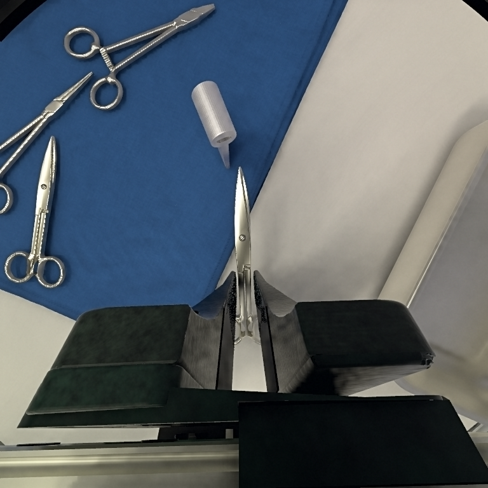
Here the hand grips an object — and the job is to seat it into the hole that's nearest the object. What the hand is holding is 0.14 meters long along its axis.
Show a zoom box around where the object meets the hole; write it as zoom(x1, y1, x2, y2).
zoom(170, 100, 280, 210)
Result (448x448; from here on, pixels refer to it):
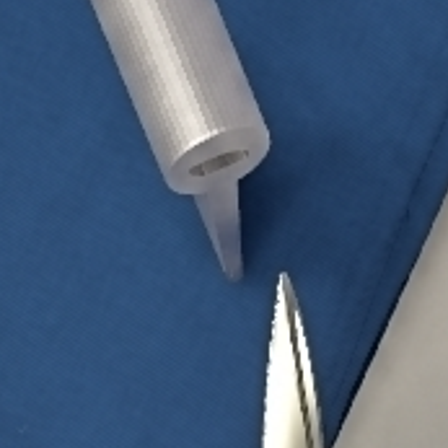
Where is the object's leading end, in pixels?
(283, 272)
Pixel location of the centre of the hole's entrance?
(218, 162)
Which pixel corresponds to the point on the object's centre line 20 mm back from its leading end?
(289, 401)
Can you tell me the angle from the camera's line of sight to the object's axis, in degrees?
85 degrees
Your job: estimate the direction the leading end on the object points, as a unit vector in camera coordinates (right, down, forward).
[-0.04, -0.96, -0.27]
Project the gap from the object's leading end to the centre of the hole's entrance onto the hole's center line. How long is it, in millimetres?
19.4 mm
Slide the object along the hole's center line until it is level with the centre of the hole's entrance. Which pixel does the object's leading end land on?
(236, 155)
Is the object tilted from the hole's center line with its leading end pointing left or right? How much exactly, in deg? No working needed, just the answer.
right, 21 degrees
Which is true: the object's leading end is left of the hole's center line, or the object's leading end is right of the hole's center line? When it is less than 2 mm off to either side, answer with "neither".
right
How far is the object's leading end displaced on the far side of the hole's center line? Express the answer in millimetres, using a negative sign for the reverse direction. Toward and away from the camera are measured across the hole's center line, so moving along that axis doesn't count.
+0.5
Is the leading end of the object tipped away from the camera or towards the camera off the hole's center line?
towards
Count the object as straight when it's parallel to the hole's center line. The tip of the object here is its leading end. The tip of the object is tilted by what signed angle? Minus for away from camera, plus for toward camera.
+11°
